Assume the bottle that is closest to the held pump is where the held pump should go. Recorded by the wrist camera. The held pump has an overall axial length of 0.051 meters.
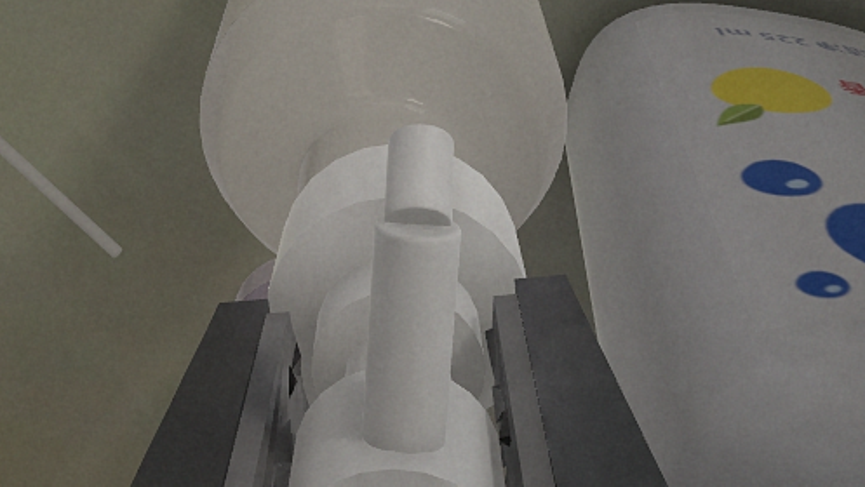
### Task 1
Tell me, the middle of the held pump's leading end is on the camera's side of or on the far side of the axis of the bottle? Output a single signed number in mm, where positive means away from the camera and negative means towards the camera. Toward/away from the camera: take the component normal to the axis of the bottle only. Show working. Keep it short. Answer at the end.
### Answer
Leading end at (398, 253), bottle at (382, 181)
Gap along the axis ≈ 12.1 mm
Pushed straight on, it lands at (397, 193)
Its miss has a component of 12.5 px away from the camera
Scale that way ≈ 7.43 px/mm
Offset = 12.5 / 7.43 = 1.7 mm
Final answer: 1.7

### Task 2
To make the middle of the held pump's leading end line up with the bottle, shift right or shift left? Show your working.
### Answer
Leading end at (398, 253), bottle at (382, 181)
Gap along the axis ≈ 12.1 mm
Pushed straight on, it lands at (397, 193)
Its miss has a component of 15.1 px right
Scale that way ≈ 8.72 px/mm
Offset = 15.1 / 8.72 = 1.7 mm
Final answer: left

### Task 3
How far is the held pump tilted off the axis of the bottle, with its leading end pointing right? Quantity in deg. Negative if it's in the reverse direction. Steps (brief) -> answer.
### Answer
Leading end at (398, 253)
30 mm back along its center line: (399, 393)
If it were straight, that would be at (403, 460)
The difference has a component of 3.1 px left
At about 12.17 px/mm, that's 3.1 / 12.17 = 0.3 mm
Its rear end leans asin(0.3 / 30) = 1° that way, so its leading end points right
Final answer: 1

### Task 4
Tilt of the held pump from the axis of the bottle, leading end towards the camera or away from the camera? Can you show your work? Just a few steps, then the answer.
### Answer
If it were straight, the held pump would be seen about 35° from end-on
It's seen about 22° from end-on
Its rear end leans 35 - 22 = 13° towards the camera, so its leading end points away from the camera
Final answer: away

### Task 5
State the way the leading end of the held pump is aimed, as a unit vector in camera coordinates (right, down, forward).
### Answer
[0.06, -0.26, 0.96]
